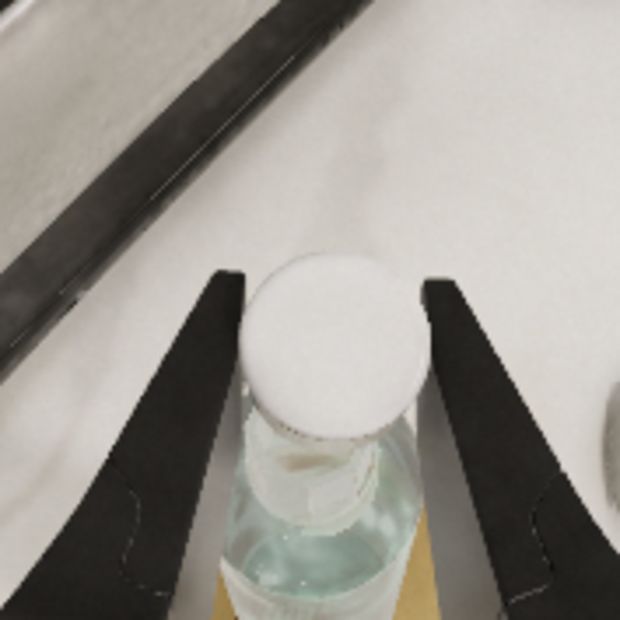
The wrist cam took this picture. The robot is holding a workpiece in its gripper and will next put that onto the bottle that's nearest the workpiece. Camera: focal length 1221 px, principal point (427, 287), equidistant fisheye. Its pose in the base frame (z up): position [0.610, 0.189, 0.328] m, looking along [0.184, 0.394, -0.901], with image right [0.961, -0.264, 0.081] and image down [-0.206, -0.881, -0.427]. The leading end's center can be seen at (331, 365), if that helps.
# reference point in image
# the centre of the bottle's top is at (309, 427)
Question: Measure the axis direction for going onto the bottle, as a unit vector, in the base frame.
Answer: [0.00, 0.00, -1.00]

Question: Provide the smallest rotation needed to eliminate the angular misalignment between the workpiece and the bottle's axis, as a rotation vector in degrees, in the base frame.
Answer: [-14, 3, 0]

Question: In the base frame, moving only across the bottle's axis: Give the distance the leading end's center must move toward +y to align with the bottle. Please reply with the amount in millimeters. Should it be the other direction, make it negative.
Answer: -4.2

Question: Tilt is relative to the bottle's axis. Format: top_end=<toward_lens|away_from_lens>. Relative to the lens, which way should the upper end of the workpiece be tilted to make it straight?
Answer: top_end=away_from_lens

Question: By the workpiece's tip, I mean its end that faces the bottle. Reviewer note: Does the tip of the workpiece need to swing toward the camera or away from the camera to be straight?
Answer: The tip needs to swing 15° toward the camera.

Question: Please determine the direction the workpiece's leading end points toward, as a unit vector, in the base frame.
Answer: [0.05, 0.25, -0.97]

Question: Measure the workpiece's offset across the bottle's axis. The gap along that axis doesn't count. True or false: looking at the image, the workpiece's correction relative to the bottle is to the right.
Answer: False

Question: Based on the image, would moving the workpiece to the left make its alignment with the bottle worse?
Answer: No

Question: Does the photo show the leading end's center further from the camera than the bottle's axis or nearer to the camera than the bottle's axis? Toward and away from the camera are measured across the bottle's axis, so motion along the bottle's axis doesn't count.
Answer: Further

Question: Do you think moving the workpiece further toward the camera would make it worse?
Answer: No
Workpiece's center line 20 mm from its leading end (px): (334, 344)
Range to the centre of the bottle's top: 17.0 cm
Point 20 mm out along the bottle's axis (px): (308, 375)
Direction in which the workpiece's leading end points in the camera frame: [-0.09, 0.18, 0.98]
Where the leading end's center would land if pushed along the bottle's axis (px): (331, 393)
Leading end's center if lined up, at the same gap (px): (308, 401)
